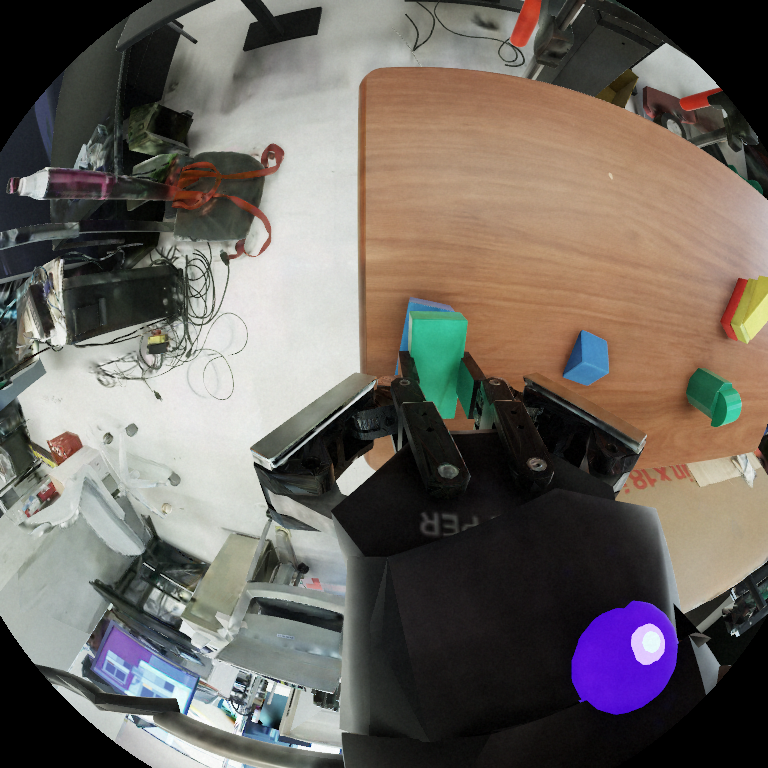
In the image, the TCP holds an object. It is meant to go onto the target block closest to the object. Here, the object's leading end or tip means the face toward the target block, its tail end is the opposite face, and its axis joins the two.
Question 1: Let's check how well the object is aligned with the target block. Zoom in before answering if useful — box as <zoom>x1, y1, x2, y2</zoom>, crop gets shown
<zoom>290, 260, 480, 450</zoom>
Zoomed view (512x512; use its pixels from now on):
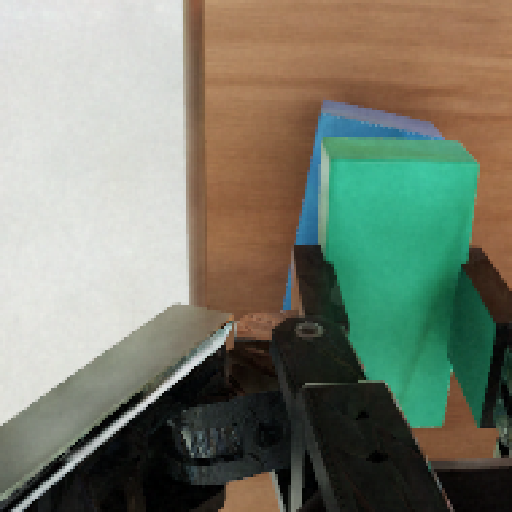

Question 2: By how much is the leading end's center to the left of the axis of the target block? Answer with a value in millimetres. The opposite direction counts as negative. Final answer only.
-4.9

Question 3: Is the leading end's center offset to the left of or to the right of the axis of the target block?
right

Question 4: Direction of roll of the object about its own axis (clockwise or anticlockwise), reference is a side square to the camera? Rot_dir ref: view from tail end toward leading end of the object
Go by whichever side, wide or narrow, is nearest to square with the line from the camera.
clockwise

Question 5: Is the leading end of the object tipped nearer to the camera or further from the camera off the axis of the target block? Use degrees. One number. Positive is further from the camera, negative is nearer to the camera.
-9

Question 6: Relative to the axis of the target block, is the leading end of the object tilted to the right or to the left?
left

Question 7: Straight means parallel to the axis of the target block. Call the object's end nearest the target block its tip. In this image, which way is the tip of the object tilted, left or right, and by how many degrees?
Left, 6 degrees

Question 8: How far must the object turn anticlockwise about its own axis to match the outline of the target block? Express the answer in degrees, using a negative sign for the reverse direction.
-9

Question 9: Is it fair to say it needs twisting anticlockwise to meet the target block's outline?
No
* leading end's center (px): (380, 273)
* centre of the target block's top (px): (356, 249)
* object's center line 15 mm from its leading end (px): (393, 307)
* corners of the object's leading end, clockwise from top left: (320, 136), (459, 139), (429, 390), (309, 392)
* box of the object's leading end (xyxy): [309, 136, 459, 392]
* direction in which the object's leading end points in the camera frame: [-0.03, -0.51, 0.86]
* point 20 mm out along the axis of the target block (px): (357, 275)
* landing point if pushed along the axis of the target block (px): (377, 249)
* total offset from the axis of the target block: 5.0 mm
